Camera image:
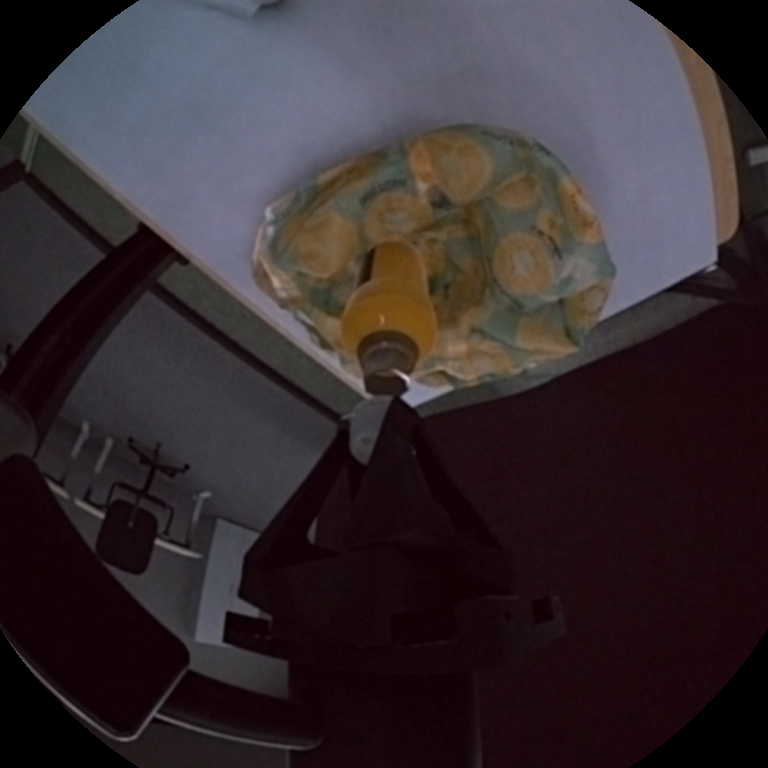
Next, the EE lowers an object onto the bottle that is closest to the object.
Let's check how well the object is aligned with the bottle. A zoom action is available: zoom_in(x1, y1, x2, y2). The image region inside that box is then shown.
zoom_in(330, 340, 450, 460)
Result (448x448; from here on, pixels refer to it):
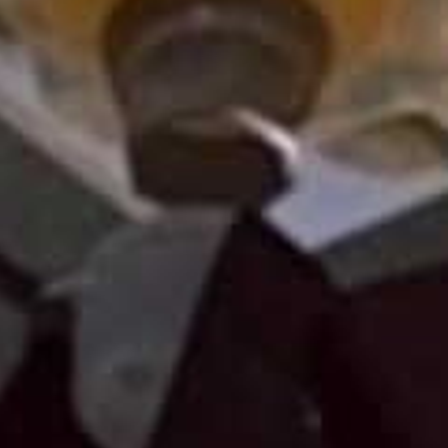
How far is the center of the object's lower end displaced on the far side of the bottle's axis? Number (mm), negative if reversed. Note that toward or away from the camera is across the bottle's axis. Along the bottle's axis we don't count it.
+0.3
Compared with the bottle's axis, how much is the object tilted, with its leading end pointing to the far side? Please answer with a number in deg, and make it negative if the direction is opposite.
+9
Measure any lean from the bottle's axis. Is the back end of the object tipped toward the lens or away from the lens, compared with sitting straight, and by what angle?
Toward the lens, 9°
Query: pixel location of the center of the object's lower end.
(202,294)
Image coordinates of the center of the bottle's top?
(210,169)
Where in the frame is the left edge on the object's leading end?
(81,289)
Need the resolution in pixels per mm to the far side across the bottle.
4.6
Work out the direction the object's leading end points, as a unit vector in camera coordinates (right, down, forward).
[0.03, -0.65, 0.76]
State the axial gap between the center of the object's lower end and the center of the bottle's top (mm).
21.1
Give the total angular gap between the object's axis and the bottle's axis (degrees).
9
